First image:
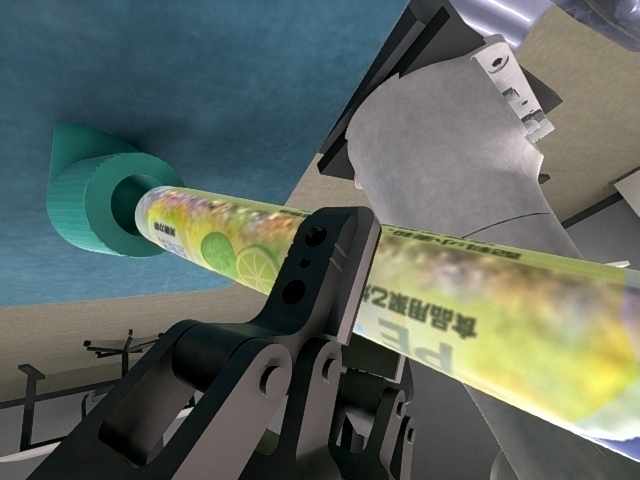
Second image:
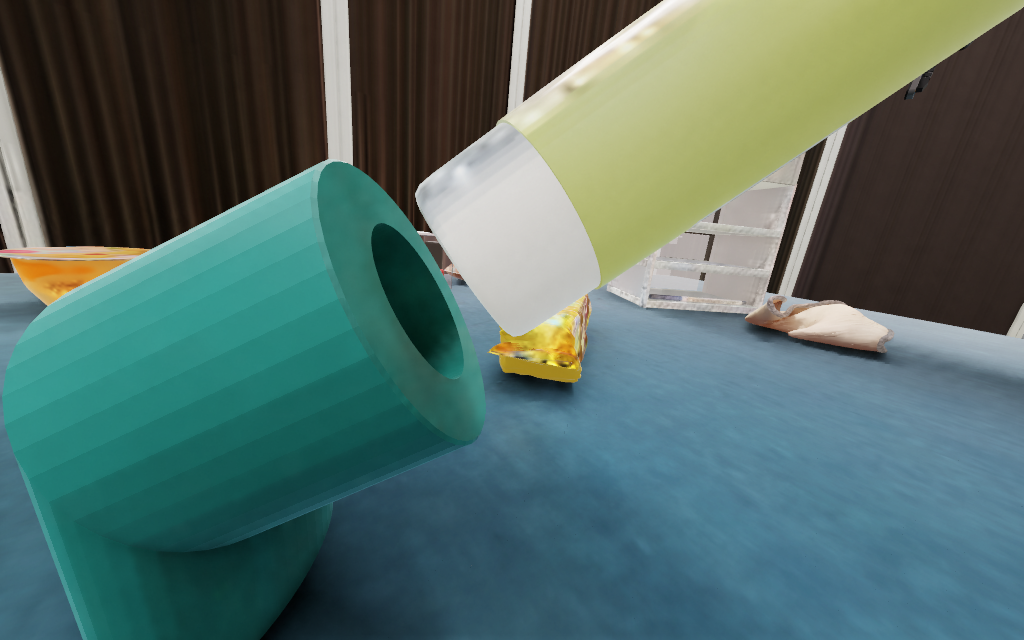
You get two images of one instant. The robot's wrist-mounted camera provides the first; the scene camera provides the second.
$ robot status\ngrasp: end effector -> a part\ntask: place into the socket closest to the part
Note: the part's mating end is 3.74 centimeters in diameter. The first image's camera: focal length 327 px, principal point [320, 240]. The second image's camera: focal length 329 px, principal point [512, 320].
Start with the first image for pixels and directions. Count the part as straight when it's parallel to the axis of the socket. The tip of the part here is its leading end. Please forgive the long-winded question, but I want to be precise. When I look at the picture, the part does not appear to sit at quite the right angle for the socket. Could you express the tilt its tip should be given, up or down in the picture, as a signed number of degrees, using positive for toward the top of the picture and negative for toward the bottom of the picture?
-7°
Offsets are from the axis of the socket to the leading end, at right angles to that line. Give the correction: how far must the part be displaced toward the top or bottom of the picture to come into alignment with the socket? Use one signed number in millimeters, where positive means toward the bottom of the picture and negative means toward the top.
-5.4 mm
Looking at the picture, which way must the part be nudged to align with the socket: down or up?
Up
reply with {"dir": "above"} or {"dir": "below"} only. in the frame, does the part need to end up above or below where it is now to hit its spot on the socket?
{"dir": "above"}
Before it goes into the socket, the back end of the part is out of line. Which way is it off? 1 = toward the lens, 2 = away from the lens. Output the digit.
1
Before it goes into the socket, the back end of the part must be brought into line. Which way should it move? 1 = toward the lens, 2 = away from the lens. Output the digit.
2
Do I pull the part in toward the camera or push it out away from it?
Pull it in toward the camera, 5.5 mm.
